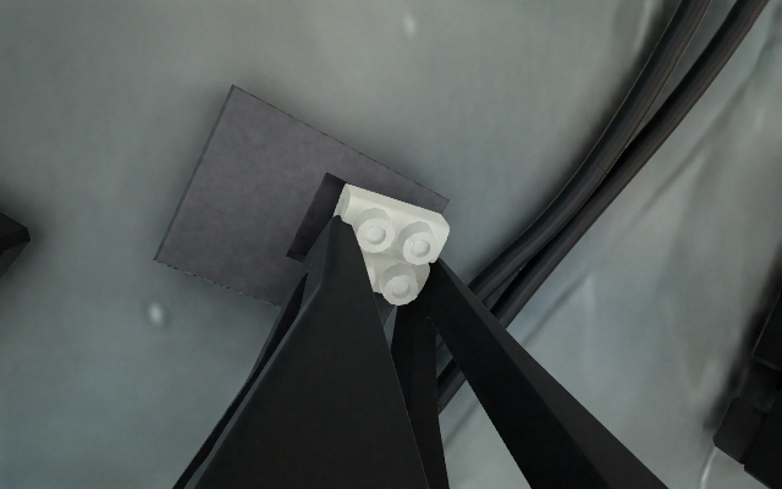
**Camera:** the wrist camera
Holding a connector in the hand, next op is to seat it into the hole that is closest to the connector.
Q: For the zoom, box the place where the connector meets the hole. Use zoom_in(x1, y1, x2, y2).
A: zoom_in(230, 60, 520, 350)
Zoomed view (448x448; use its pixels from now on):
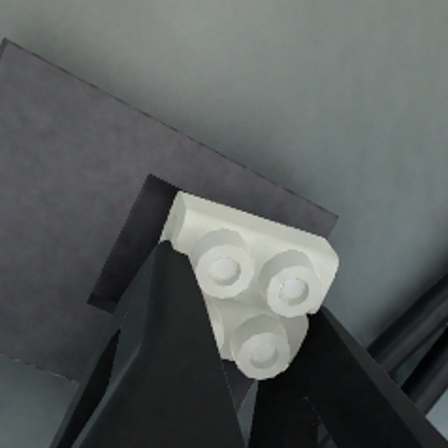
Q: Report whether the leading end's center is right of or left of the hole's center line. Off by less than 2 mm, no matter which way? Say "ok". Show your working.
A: Leading end at (227,270), hole at (189,271)
Gap along the axis ≈ 3.4 mm
Pushed straight in, it lands at (222,265)
Its miss has a component of 33.5 px right
Scale that way ≈ 6.14 px/mm
Offset = 33.5 / 6.14 = 5.5 mm
Answer: right
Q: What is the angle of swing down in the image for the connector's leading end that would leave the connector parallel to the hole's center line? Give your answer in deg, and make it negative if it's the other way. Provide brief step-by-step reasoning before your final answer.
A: Leading end at (227,270)
10 mm back along its center line: (239,300)
If it were straight, that would be at (243,285)
The difference has a component of 15.2 px down in the image
At about 6.79 px/mm, that's 15.2 / 6.79 = 2.2 mm
Its rear end leans asin(2.2 / 10) = 13° that way, so its leading end points up in the image
Answer: 13
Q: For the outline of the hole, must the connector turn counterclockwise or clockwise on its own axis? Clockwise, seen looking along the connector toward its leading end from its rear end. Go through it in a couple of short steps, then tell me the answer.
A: Across its leading end, its midline runs from (155,249) to (294,289)
Matched to the hole, that would run from (160,239) to (289,298)
So it's rolled about 8° counterclockwise
Answer: clockwise
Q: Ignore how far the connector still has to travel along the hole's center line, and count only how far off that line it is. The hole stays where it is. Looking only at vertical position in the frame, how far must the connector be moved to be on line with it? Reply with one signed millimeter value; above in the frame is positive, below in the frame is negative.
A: -0.7 mm
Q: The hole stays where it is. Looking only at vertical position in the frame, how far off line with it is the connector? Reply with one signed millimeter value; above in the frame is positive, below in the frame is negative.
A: +0.7 mm
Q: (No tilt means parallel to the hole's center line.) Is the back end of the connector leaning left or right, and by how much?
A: Left, 3°
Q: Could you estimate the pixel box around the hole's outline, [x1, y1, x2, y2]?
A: [86, 172, 287, 361]
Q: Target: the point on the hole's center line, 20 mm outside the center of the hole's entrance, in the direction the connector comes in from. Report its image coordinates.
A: (216,304)
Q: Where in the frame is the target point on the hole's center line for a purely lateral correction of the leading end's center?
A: (193,276)
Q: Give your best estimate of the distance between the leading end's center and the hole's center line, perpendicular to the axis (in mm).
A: 5.5
